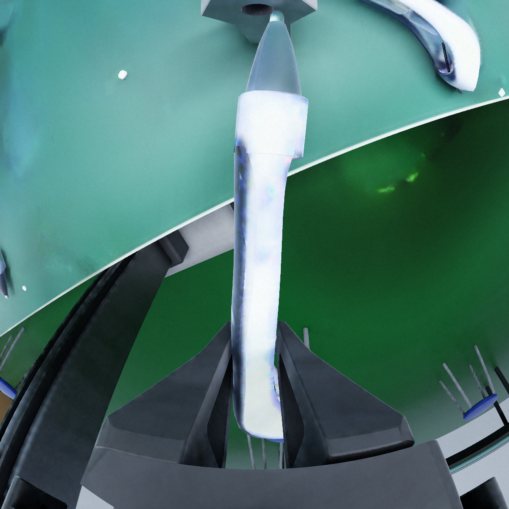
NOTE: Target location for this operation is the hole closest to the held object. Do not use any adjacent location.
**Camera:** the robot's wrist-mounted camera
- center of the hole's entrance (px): (257, 9)
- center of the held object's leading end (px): (277, 11)
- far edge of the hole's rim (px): (257, 15)
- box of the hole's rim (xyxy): [240, 3, 273, 15]
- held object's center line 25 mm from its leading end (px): (276, 75)
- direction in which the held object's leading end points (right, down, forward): [0.02, -0.94, -0.34]
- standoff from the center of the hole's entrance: 2.6 mm
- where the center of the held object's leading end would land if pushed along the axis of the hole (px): (277, 5)
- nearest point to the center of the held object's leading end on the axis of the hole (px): (257, 15)
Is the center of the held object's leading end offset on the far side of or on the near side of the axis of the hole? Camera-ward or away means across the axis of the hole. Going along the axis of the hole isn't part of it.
near side
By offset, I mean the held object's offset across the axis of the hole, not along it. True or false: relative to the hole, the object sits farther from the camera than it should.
False
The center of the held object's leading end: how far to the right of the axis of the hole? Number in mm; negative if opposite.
6.5
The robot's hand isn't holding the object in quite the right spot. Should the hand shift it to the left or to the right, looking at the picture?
It should shift it to the left.
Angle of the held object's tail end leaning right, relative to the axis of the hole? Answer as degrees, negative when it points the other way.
-1
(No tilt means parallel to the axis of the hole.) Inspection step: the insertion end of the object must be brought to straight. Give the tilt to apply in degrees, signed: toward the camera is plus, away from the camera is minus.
10°
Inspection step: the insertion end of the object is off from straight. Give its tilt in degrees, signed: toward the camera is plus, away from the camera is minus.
-10°
